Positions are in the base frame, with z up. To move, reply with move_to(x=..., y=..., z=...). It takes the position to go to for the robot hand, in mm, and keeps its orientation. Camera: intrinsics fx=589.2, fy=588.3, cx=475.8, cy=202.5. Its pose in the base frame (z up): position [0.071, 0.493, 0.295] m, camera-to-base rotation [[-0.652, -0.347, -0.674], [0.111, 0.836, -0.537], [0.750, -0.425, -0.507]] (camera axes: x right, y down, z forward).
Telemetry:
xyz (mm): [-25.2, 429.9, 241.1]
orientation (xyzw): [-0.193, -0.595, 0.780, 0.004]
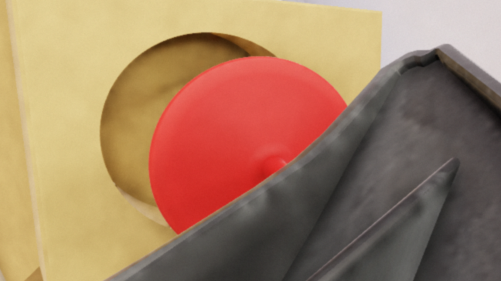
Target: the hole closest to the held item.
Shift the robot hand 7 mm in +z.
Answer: move_to(x=-25.2, y=429.9, z=248.1)
